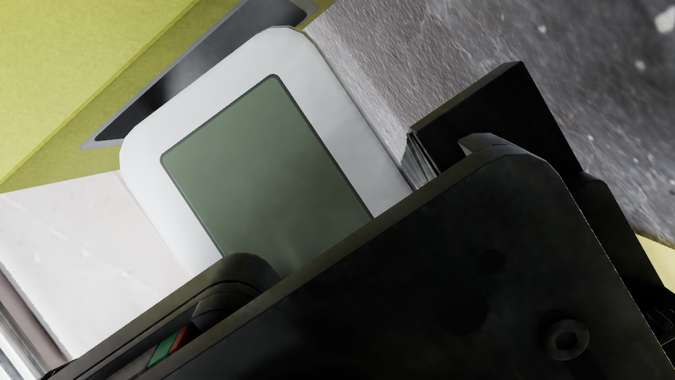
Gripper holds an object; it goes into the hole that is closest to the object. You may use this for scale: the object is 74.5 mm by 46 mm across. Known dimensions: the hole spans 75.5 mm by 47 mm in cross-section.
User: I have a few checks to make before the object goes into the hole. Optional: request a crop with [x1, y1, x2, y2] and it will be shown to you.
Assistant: [0, 0, 370, 370]
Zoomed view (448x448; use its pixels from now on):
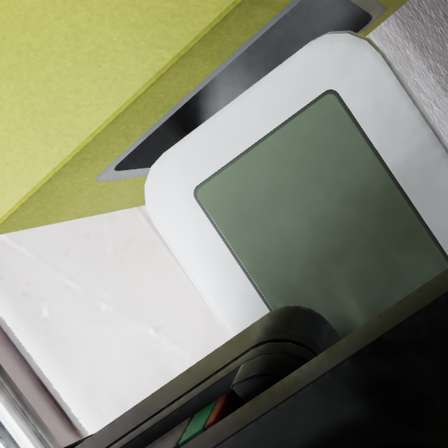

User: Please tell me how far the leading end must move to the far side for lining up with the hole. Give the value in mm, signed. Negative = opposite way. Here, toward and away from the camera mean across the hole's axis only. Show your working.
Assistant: Leading end at [265, 108], hole at [251, 89]
Gap along the axis ≈ 6.5 mm
Pushed straight in, it lands at [252, 90]
Its miss has a component of 0.9 px to the far side
Scale that way ≈ 1.15 px/mm
Offset = 0.9 / 1.15 = 0.8 mm
Answer: -0.8

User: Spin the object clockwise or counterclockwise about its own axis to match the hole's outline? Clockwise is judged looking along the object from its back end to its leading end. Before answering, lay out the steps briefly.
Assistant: Across its leading end, its midline runs from [186, 167] to [349, 45]
Matched to the hole, that would run from [192, 167] to [345, 43]
So it's rolled about 7° clockwise
Answer: counterclockwise

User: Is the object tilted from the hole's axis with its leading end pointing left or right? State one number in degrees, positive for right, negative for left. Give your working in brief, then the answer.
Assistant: Leading end at [265, 108]
50 mm back along its center line: [362, 252]
If it were straight, that would be at [366, 249]
The difference has a component of 5.5 px left
At about 3.49 px/mm, that's 5.5 / 3.49 = 1.6 mm
Its back end leans asin(1.6 / 50) = 2° that way, so its leading end points right
Answer: 2

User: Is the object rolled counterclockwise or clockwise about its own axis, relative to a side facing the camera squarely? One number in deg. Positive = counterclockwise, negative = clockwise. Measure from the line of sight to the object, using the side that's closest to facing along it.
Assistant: 14

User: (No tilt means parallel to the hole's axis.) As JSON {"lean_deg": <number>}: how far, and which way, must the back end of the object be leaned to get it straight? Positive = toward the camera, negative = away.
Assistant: {"lean_deg": -2}

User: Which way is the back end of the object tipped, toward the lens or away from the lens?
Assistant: Toward the lens
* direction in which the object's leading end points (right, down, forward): [-0.56, -0.83, 0.01]
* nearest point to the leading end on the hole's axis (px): [265, 107]
